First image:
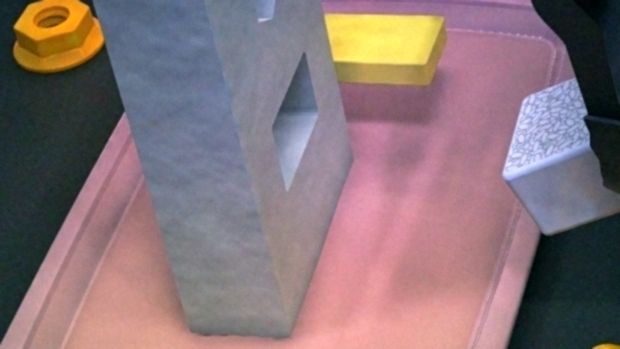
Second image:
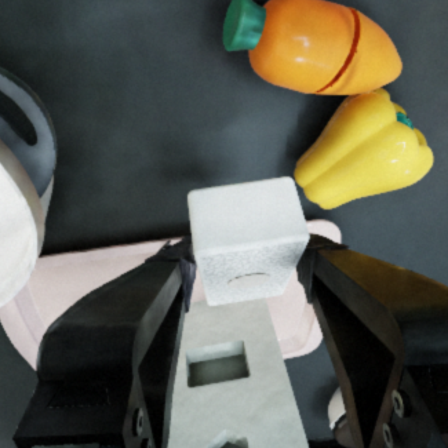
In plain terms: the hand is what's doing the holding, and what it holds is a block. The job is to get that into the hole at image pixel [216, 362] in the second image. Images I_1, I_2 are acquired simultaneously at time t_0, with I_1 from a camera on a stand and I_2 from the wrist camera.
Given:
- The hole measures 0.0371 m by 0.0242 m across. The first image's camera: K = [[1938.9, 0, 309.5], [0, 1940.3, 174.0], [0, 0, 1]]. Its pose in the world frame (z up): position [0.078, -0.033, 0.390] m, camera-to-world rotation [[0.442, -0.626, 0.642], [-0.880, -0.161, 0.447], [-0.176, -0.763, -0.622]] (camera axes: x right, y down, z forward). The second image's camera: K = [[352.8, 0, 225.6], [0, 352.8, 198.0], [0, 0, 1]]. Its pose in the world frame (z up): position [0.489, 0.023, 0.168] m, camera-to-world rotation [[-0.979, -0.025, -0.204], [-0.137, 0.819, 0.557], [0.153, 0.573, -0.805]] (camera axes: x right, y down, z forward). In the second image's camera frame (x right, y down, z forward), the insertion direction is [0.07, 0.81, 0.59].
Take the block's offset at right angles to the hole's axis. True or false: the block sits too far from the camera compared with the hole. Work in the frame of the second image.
True
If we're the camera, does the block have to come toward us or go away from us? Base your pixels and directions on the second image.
toward us
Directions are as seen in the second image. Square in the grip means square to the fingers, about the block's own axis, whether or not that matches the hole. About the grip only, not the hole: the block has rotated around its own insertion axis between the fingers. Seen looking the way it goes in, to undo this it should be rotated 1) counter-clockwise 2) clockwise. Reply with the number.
2
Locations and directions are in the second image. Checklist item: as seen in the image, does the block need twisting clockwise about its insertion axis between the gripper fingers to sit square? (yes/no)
Yes
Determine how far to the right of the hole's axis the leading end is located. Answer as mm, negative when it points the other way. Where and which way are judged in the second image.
18.8
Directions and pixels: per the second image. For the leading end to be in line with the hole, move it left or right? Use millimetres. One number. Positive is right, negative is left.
-18.8
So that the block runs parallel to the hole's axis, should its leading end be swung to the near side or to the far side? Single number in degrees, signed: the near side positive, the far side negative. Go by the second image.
25
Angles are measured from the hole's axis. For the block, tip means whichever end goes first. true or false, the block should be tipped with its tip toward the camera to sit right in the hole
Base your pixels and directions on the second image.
true
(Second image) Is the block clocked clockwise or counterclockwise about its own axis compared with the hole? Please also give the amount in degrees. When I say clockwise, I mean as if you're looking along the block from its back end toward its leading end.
Clockwise, 1 degree
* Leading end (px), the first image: [531, 168]
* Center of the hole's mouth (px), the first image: [295, 120]
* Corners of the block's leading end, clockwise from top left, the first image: [519, 98], [561, 159], [543, 239], [498, 177]
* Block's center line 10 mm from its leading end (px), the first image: [562, 156]
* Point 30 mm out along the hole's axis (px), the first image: [395, 122]
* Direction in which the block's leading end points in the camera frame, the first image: [-0.80, 0.32, 0.52]
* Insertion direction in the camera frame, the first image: [-0.95, -0.03, 0.30]
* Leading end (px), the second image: [242, 277]
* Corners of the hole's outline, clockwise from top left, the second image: [185, 349], [243, 339], [250, 376], [187, 388]
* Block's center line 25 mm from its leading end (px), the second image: [242, 260]
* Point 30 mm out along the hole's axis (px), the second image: [212, 334]
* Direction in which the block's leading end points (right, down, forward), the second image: [0.03, 0.48, 0.87]
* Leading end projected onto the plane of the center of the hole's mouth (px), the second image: [247, 357]
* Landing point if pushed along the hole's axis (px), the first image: [279, 161]
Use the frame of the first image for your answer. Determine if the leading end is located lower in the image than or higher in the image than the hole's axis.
Lower
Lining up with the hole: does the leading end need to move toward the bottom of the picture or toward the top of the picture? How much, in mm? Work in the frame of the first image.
Up, 11.8 mm
